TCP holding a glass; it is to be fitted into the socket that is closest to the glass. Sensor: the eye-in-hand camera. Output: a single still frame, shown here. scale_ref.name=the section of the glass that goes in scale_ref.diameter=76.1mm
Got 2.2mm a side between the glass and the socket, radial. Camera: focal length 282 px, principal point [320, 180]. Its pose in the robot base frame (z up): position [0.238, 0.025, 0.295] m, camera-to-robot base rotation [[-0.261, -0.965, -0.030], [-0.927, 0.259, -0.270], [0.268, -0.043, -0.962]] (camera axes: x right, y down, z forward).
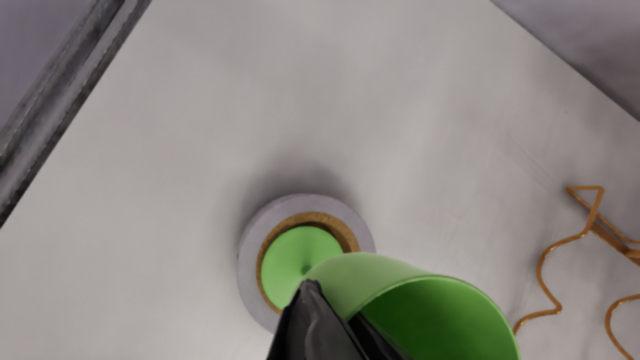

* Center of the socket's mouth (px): [311, 266]
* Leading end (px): [304, 269]
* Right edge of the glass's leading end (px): [344, 266]
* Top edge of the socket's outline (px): [311, 221]
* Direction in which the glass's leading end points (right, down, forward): [-0.29, 0.04, 0.96]
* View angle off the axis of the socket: 20°
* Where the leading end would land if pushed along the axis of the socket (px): [303, 268]
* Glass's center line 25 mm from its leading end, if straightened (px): [311, 277]
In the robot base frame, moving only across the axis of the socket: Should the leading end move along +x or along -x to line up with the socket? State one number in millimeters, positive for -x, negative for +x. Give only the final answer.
0.5
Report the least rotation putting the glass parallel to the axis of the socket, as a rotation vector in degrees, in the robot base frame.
[-1, 1, 0]
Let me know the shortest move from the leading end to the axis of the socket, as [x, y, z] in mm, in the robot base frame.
[-0.5, -7.1, 0.0]
